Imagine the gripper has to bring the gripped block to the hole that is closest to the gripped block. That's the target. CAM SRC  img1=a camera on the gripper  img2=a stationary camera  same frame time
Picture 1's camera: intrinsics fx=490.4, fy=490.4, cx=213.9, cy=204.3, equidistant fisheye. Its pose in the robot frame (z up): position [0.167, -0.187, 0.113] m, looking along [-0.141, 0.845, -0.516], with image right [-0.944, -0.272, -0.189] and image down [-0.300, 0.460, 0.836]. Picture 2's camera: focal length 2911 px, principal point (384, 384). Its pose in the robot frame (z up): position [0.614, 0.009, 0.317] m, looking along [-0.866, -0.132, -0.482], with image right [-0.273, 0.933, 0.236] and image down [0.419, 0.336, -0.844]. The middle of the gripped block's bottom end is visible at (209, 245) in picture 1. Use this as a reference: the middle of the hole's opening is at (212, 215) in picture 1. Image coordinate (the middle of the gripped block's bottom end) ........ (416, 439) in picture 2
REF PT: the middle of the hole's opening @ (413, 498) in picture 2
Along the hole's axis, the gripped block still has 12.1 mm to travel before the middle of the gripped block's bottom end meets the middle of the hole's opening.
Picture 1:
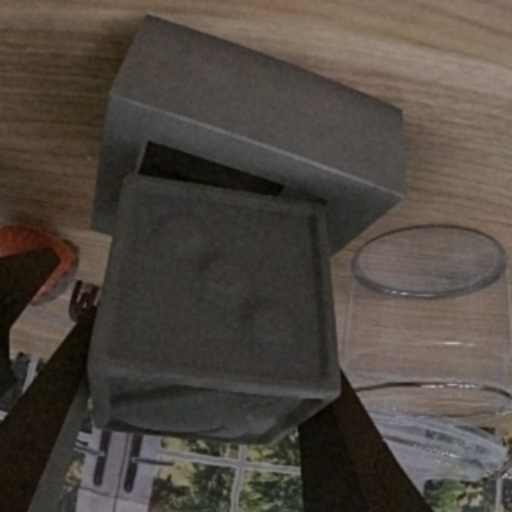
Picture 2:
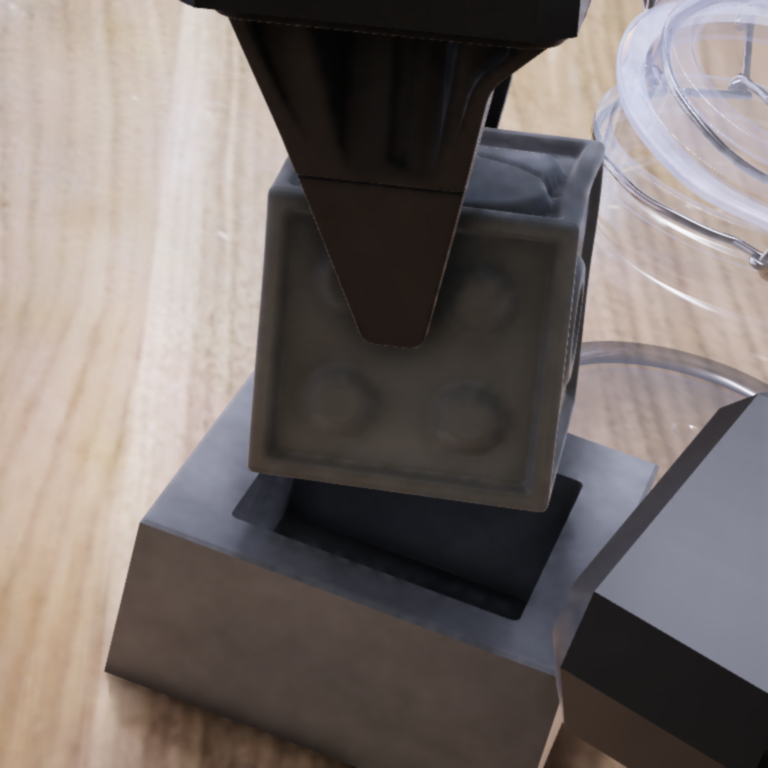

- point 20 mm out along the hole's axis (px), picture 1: (200, 270)
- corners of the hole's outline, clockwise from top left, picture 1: (142, 138), (330, 200), (261, 268), (120, 226)
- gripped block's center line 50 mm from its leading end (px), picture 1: (199, 402)
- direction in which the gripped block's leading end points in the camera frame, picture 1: [0.04, -0.76, 0.65]
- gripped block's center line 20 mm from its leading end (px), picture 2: (426, 339)
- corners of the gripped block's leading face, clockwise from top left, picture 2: (299, 370), (574, 407), (546, 516), (245, 473)
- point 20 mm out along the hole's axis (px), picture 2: (439, 410)
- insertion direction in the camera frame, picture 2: [-0.24, 0.84, 0.48]
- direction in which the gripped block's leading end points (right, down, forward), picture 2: [-0.09, 0.93, 0.36]
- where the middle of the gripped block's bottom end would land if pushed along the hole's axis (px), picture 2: (401, 492)
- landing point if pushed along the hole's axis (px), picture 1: (216, 211)
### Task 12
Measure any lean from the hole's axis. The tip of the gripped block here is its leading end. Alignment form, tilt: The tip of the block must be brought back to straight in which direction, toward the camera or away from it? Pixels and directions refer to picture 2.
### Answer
The tip must be brought back 7° away from the camera.
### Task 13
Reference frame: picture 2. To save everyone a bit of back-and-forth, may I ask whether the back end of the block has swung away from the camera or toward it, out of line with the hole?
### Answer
Away
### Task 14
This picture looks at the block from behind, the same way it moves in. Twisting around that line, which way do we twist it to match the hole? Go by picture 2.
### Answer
Clockwise.
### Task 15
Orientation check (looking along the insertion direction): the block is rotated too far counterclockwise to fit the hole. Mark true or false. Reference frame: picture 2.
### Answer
True
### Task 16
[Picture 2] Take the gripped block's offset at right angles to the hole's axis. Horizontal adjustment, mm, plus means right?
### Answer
3 mm
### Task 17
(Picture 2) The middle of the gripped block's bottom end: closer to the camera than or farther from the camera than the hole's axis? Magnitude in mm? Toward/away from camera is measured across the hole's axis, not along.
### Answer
farther, 1 mm
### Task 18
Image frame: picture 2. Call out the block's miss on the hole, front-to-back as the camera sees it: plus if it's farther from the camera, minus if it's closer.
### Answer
+1 mm
